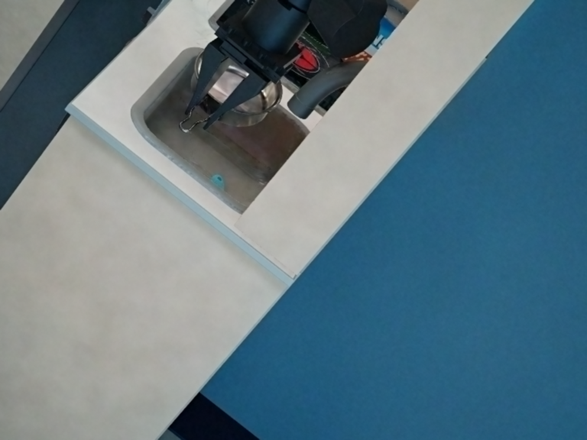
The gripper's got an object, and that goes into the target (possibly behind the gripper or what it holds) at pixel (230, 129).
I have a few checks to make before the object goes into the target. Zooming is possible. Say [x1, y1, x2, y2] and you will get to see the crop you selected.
[80, 0, 390, 310]
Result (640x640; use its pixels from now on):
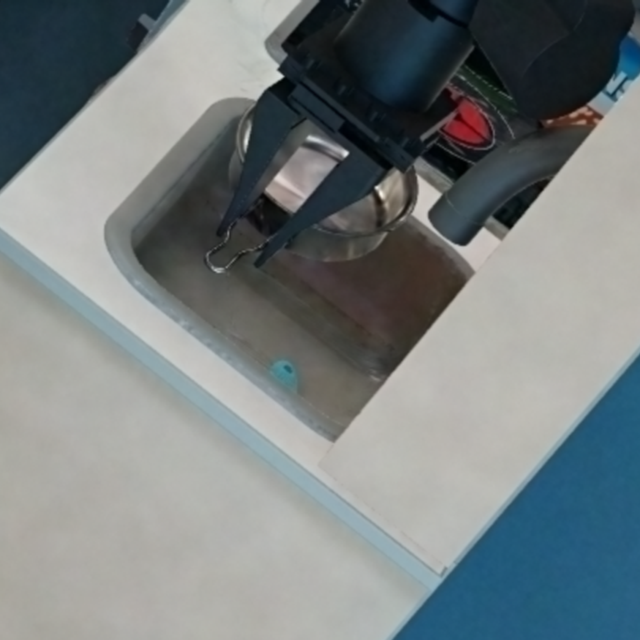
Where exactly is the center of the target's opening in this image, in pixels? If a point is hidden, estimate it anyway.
[310, 266]
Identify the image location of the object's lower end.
[305, 202]
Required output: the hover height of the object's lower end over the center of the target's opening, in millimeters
16.4
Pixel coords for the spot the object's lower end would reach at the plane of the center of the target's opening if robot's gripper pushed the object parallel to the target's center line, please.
[287, 224]
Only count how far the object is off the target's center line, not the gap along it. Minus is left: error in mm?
-22.3 mm
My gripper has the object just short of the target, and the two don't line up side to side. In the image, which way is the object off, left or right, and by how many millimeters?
Left, 22.3 mm
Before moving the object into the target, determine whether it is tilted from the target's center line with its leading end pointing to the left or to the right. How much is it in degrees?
6° right
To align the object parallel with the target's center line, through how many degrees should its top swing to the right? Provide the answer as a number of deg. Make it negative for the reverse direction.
6
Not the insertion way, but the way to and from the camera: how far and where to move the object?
21.5 mm closer to the camera
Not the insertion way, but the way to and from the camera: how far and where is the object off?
21.5 mm too far from the camera
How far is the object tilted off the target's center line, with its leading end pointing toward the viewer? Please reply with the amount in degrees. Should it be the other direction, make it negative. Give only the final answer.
-15
